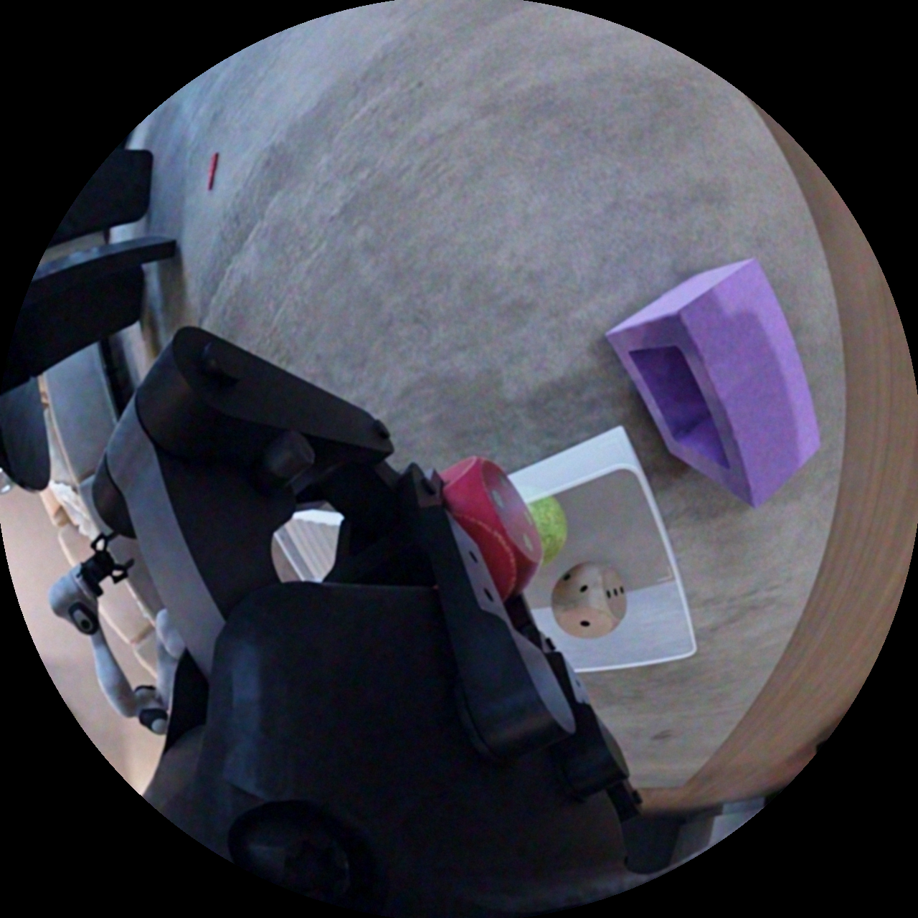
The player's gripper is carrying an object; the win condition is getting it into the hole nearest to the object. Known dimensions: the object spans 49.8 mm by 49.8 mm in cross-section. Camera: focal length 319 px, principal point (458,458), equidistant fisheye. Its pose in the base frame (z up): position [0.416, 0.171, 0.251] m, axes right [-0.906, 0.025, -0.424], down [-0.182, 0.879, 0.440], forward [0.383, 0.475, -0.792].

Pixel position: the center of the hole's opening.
(677,403)
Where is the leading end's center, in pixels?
(515,509)
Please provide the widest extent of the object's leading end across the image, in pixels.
124 px
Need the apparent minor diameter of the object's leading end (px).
32 px
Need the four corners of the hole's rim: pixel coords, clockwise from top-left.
(626,351), (678,345), (731,471), (673,440)
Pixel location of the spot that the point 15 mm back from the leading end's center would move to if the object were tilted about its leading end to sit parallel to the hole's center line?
(483,527)
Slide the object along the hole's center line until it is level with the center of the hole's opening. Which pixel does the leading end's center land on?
(688,394)
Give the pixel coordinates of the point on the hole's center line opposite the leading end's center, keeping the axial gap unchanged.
(522,505)
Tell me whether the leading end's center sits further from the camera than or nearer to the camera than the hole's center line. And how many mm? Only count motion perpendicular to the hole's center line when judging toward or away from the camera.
nearer, 16.6 mm
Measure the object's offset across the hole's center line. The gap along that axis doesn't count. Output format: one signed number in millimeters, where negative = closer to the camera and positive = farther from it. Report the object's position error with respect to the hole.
-16.6
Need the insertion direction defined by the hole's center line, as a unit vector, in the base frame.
[-0.73, -0.59, -0.34]
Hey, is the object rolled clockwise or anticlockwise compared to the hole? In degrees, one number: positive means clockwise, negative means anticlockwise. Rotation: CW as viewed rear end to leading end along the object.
-1
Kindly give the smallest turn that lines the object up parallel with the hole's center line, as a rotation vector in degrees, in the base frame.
[1, -2, 1]
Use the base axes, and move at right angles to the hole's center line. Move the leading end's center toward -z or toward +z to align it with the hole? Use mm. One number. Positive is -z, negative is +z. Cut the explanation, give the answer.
14.5
